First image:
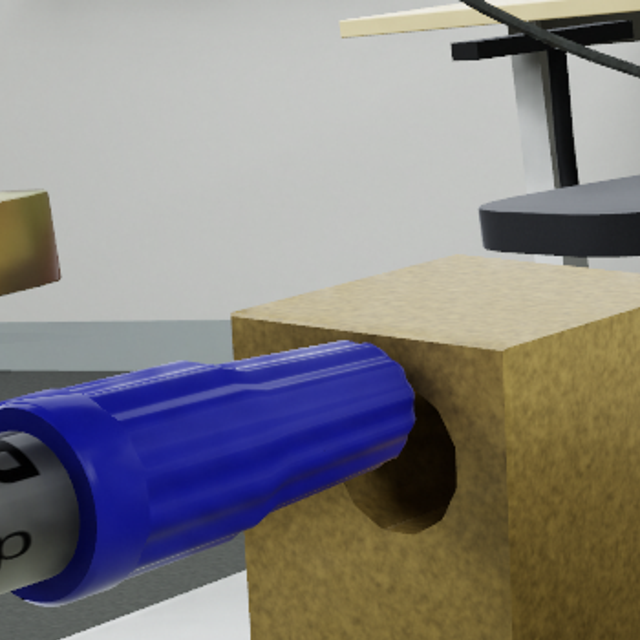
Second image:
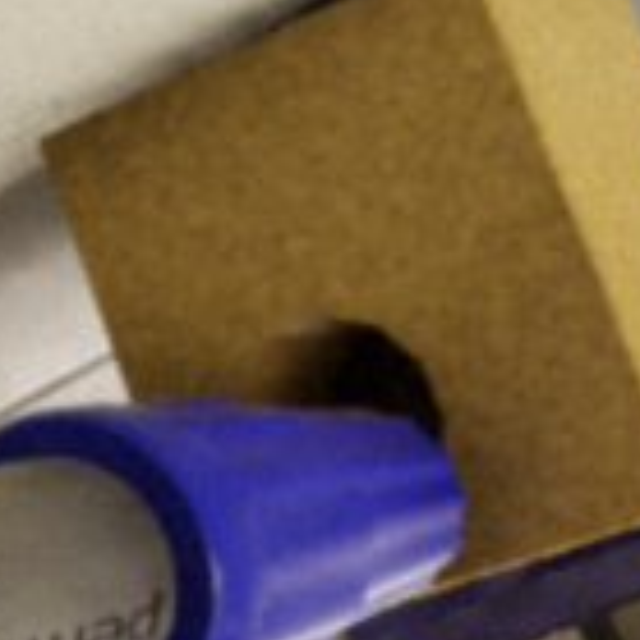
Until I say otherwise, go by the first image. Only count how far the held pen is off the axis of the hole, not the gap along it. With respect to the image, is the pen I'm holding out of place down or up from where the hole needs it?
up
